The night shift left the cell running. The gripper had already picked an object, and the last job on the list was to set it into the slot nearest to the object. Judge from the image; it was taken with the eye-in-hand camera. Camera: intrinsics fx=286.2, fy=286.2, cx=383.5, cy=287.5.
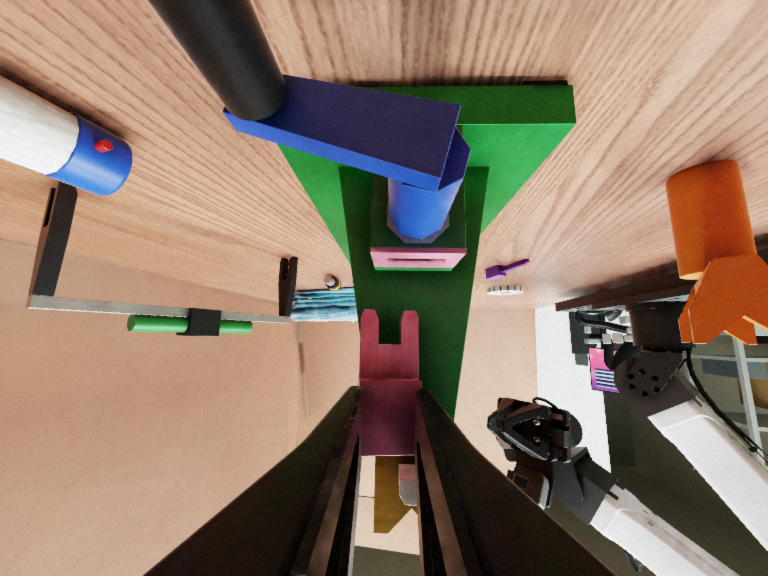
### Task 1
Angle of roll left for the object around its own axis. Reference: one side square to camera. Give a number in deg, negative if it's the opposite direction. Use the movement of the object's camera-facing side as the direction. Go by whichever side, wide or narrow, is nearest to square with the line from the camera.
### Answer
-7

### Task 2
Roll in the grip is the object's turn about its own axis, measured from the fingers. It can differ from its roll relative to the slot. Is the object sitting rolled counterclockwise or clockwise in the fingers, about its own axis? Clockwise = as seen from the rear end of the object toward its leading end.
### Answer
clockwise

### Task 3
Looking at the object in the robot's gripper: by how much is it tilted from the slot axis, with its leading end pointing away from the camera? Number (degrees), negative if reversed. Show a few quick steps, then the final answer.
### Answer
Leading end at [389, 310]
30 mm back along its center line: [388, 399]
If it were straight, that would be at [388, 399]
The difference has a component of 0.2 px closer to the camera
At about 0.66 px/mm, that's 0.2 / 0.66 = 0.3 mm
Its rear end leans asin(0.3 / 30) = 1° that way, so its leading end points farther from the camera
So: +1

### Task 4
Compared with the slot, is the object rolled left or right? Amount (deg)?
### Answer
right, 8°
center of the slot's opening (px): [415, 261]
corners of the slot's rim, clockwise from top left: [387, 258], [445, 259], [443, 263], [387, 262]
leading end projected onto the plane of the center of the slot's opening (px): [390, 260]
